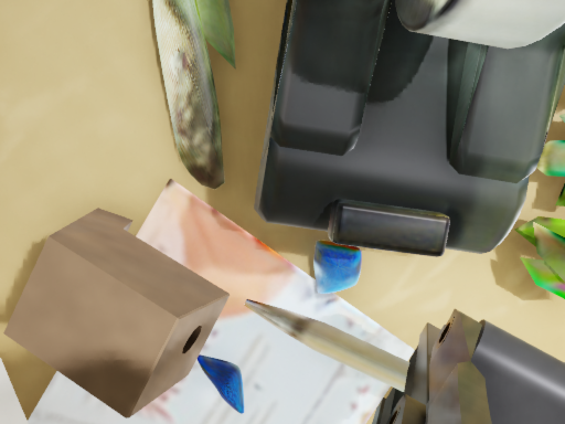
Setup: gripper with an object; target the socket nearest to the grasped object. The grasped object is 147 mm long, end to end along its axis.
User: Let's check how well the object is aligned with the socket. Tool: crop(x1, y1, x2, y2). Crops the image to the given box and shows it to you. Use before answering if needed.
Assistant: crop(120, 180, 350, 410)
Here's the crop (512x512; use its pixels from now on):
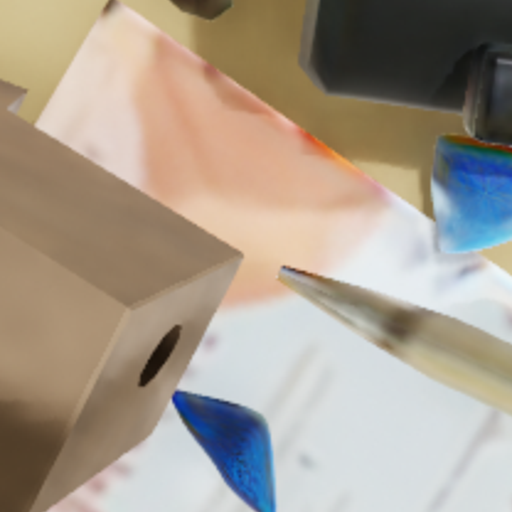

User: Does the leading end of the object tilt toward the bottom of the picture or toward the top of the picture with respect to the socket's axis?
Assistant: Down

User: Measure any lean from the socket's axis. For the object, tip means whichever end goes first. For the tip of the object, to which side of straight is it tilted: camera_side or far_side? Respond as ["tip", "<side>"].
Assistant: ["tip", "camera_side"]

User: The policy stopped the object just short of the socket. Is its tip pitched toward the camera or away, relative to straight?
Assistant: Its tip is pitched toward the camera.
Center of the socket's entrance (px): (160, 355)
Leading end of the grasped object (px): (279, 271)
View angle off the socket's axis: 77°
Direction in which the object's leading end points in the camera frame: [-0.90, -0.43, -0.02]
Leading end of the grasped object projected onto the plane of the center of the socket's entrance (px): (228, 241)
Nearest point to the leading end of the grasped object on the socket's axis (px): (210, 388)
